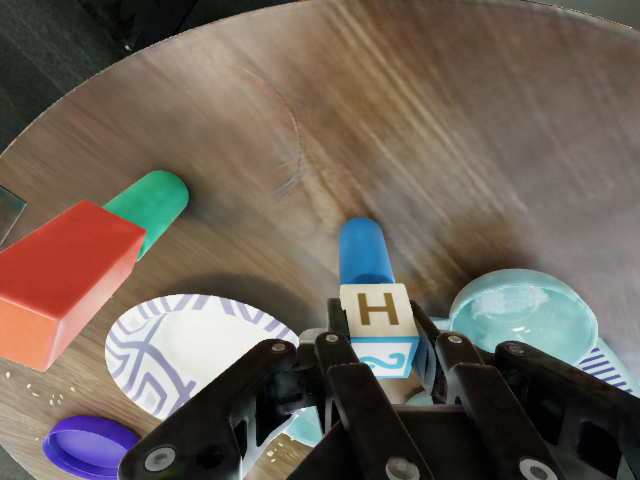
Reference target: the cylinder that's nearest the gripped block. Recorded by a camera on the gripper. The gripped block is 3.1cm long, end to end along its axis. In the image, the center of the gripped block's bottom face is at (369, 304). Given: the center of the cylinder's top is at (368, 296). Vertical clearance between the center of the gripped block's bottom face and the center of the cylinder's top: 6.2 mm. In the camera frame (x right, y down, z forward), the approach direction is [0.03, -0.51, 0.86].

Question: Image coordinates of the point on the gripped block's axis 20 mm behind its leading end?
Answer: (375, 338)
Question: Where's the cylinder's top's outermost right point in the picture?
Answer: (397, 292)
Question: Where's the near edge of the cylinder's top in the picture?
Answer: (365, 272)
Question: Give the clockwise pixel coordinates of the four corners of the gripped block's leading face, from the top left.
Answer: (339, 283), (404, 282), (396, 322), (337, 323)
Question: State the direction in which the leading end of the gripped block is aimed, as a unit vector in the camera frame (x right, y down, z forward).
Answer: [-0.02, -0.62, 0.79]
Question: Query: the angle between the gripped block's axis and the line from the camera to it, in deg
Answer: 49 degrees
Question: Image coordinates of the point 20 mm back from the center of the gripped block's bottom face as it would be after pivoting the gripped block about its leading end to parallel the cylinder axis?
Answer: (373, 334)
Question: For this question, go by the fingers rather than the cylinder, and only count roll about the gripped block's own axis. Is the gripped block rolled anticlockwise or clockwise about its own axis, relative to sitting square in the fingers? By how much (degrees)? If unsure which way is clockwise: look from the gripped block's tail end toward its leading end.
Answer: Anticlockwise, 2 degrees
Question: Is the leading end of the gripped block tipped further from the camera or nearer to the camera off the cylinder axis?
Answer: Nearer
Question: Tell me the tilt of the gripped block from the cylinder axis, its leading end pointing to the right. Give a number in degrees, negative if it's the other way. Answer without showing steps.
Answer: -1
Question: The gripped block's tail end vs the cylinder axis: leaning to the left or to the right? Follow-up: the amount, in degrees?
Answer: Right, 1 degree
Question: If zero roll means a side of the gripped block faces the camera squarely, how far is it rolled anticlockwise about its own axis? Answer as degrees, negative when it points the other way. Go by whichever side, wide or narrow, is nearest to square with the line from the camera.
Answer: -11
